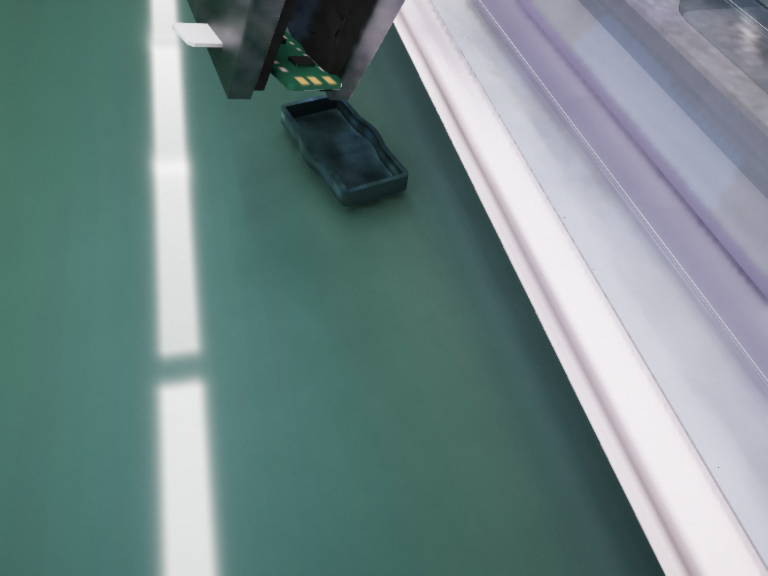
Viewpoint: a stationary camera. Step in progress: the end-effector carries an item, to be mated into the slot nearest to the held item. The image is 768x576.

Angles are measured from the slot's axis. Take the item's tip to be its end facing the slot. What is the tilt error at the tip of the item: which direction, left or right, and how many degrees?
Left, 12.3°
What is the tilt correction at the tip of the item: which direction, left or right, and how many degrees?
Right, 12.3°
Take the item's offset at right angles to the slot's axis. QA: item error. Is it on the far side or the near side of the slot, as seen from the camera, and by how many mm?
Near side, 7.6 mm
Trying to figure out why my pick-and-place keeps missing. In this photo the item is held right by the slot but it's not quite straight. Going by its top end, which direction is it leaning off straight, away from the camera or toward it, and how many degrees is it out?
Away from the camera, 8.4°
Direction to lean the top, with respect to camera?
Toward the camera.
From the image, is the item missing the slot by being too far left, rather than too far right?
Yes
